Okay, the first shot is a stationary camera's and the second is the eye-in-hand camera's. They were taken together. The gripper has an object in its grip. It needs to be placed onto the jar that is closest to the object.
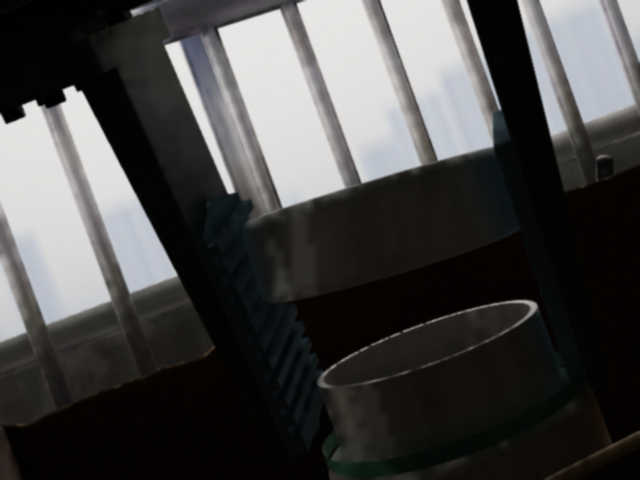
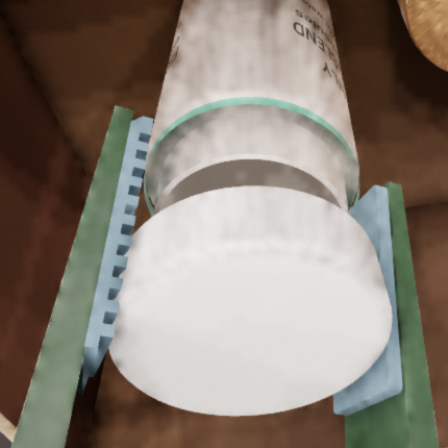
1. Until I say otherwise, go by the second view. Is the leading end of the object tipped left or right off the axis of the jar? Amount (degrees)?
4° left

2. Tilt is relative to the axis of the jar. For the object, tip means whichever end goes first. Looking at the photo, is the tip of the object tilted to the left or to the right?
To the left.
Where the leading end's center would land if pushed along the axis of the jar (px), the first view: [421, 341]

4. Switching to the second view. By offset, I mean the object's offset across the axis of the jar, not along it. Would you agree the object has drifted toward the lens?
Yes
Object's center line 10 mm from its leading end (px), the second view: [252, 321]
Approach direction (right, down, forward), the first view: [0.35, 0.94, 0.03]
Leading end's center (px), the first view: [393, 265]
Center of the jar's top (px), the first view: [425, 342]
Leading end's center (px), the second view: [249, 280]
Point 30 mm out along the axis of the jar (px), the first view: [368, 190]
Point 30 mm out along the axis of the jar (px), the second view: [249, 349]
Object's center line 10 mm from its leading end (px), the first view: [378, 213]
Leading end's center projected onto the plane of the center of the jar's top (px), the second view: [250, 226]
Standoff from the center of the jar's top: 15.3 mm
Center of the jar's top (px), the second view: [252, 232]
